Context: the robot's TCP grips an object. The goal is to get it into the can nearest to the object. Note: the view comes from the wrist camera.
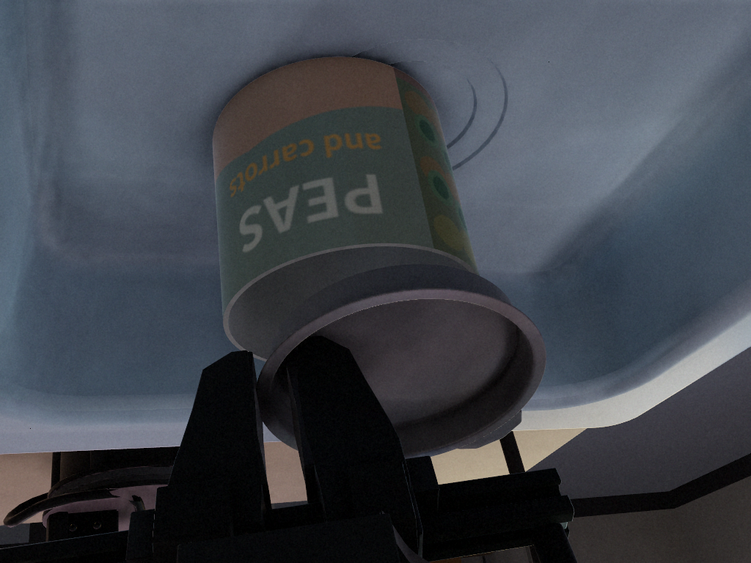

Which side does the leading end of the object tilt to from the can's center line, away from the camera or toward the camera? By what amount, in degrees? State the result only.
Away, 13°

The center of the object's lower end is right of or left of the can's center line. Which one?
Right
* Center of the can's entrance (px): (354, 314)
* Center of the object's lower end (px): (395, 352)
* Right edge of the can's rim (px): (477, 293)
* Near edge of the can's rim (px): (340, 249)
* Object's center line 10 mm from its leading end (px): (403, 387)
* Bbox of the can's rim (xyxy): [228, 245, 476, 367]
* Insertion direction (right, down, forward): [-0.15, -0.86, 0.49]
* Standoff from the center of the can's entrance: 1.16 cm
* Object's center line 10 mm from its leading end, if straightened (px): (402, 392)
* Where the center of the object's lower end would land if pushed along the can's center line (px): (387, 309)
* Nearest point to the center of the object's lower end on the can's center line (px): (361, 357)
